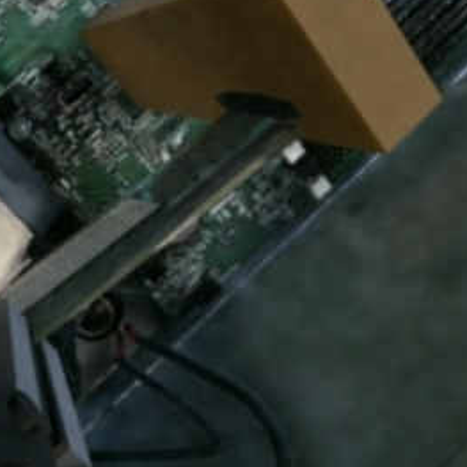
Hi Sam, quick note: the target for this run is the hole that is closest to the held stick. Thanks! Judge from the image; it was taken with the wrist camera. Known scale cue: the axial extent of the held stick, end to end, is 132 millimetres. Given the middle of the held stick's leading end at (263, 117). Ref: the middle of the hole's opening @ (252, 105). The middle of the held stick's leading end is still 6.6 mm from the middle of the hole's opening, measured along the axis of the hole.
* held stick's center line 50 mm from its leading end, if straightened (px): (76, 294)

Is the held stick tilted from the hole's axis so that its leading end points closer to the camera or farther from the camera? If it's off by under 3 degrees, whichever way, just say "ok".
closer

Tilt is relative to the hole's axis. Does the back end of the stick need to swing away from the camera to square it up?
No

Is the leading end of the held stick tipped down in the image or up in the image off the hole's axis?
down
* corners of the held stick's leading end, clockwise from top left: (233, 105), (298, 126), (303, 132), (236, 111)

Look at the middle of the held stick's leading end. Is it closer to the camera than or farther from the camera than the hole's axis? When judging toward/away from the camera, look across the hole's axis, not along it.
closer
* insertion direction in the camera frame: [0.73, -0.68, 0.05]
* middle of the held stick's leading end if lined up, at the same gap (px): (232, 125)
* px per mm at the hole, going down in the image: 4.4
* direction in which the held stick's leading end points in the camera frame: [0.78, -0.62, -0.03]
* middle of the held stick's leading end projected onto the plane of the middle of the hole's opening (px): (287, 95)
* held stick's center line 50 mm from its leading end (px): (64, 276)
